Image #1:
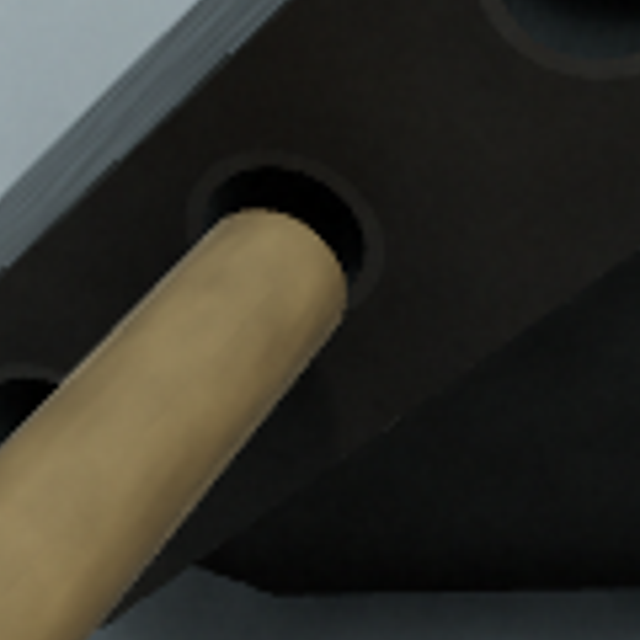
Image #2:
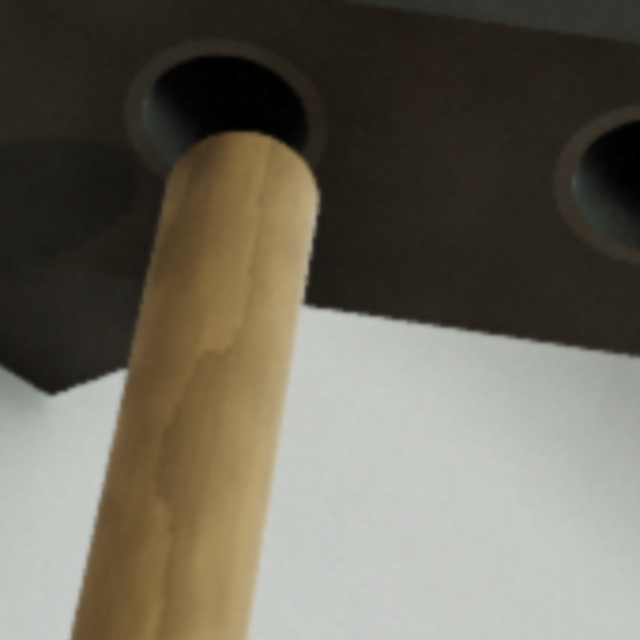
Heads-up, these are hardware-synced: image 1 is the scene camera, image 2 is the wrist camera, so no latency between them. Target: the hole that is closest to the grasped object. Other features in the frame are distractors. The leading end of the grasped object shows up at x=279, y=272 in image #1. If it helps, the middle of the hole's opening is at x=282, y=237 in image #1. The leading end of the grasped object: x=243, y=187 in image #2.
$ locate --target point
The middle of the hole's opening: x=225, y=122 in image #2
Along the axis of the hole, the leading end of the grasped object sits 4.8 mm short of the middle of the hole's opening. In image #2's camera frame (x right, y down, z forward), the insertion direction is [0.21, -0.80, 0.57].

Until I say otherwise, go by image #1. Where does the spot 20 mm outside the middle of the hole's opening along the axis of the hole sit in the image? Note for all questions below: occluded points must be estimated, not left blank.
x=165, y=474
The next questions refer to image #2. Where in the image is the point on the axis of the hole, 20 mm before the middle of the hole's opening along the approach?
x=161, y=380
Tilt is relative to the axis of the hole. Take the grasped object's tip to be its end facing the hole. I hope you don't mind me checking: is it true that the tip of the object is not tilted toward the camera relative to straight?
Yes
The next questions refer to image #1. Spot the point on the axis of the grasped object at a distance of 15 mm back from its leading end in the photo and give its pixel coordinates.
x=158, y=409
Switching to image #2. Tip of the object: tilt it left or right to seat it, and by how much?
Right by 1.6°
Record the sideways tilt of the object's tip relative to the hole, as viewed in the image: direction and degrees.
Left, 1.6°
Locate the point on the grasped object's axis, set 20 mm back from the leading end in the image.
x=204, y=400
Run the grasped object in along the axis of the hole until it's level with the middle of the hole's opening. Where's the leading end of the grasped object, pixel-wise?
x=258, y=128
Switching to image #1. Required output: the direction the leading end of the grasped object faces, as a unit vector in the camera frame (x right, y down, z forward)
[0.51, -0.38, 0.77]
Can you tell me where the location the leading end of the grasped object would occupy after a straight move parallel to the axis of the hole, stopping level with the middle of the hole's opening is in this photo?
x=304, y=220
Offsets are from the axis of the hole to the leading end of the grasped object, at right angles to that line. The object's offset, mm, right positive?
0.6 mm
